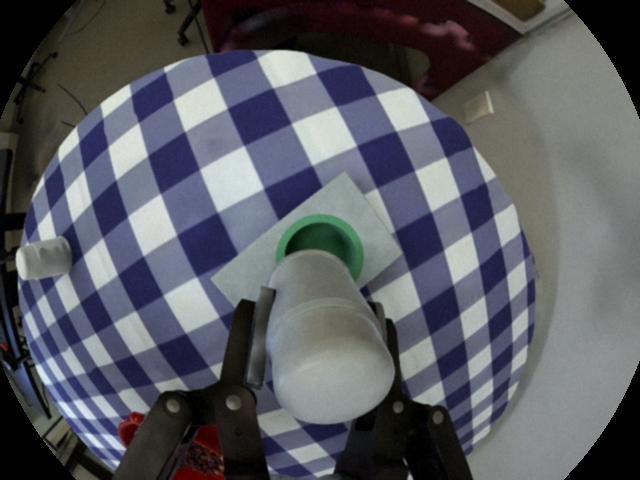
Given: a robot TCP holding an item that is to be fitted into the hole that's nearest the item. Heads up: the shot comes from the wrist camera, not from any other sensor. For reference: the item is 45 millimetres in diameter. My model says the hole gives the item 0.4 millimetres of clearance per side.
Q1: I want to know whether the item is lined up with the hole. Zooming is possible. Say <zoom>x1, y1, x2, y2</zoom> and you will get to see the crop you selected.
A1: <zoom>180, 180, 450, 450</zoom>
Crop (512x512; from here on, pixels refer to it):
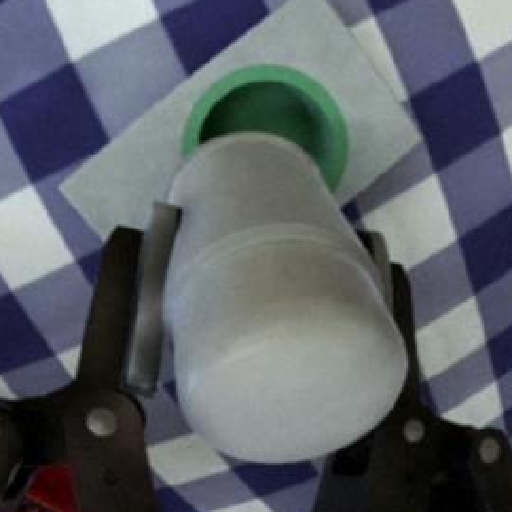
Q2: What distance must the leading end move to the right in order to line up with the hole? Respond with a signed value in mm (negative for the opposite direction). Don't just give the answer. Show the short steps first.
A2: Leading end at [247, 212], hole at [266, 150]
Gap along the axis ≈ 29.7 mm
Pushed straight in, it lands at [239, 184]
Its miss has a component of 27.6 px to the left
Scale that way ≈ 3.02 px/mm
Offset = 27.6 / 3.02 = 9.1 mm
=> 9.1
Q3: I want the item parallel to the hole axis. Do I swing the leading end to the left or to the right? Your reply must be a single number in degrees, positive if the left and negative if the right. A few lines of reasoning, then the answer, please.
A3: Leading end at [247, 212]
50 mm back along its center line: [279, 329]
If it were straight, that would be at [273, 305]
The difference has a component of 5.6 px to the right
At about 6.04 px/mm, that's 5.6 / 6.04 = 0.9 mm
Its back end leans asin(0.9 / 50) = 1° that way, so its leading end points to the left
=> -1
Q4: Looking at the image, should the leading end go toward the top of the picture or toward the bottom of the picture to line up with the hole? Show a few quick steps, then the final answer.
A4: Leading end at [247, 212], hole at [266, 150]
Gap along the axis ≈ 29.7 mm
Pushed straight in, it lands at [239, 184]
Its miss has a component of 34.1 px toward the bottom of the picture
Scale that way ≈ 2.96 px/mm
Offset = 34.1 / 2.96 = 11.5 mm
=> Up
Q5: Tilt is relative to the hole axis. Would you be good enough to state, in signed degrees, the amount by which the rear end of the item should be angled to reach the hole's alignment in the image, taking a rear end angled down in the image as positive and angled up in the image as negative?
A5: -6°
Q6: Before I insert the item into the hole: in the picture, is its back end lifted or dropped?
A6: Dropped
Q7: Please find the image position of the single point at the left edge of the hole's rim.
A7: [197, 151]
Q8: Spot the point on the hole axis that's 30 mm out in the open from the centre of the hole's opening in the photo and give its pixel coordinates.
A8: [281, 169]
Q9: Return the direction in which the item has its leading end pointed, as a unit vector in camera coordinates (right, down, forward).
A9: [-0.14, -0.19, 0.97]
